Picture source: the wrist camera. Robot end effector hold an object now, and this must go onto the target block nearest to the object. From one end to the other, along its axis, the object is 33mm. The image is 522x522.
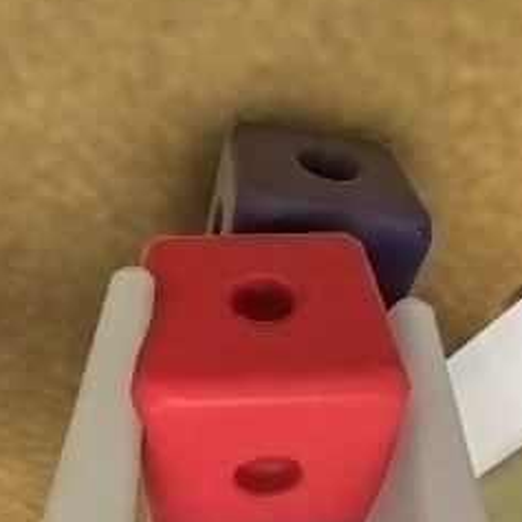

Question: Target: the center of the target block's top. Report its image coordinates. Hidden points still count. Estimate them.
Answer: (316, 297)

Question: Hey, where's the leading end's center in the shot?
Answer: (250, 310)

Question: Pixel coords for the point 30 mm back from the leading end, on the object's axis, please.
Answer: (266, 457)

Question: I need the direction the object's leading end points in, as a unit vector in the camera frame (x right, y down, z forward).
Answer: [-0.06, -0.66, 0.75]

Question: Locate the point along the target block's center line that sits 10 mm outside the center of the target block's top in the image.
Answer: (326, 336)

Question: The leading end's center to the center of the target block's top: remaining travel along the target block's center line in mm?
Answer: 4 mm

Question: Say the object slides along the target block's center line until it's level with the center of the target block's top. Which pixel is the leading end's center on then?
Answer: (248, 297)

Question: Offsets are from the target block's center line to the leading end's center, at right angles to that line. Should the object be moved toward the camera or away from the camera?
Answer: away from the camera

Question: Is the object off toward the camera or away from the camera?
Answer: toward the camera

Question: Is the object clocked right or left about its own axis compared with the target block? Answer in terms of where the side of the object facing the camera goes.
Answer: left

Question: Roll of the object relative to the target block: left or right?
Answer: left

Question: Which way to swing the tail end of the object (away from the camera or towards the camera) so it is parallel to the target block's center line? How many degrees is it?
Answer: towards, 1°

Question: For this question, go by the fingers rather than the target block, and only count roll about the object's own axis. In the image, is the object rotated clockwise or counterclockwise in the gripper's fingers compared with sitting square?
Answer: counterclockwise

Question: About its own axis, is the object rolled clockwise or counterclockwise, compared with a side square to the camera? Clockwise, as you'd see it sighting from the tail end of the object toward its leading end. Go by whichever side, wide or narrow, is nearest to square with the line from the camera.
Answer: clockwise
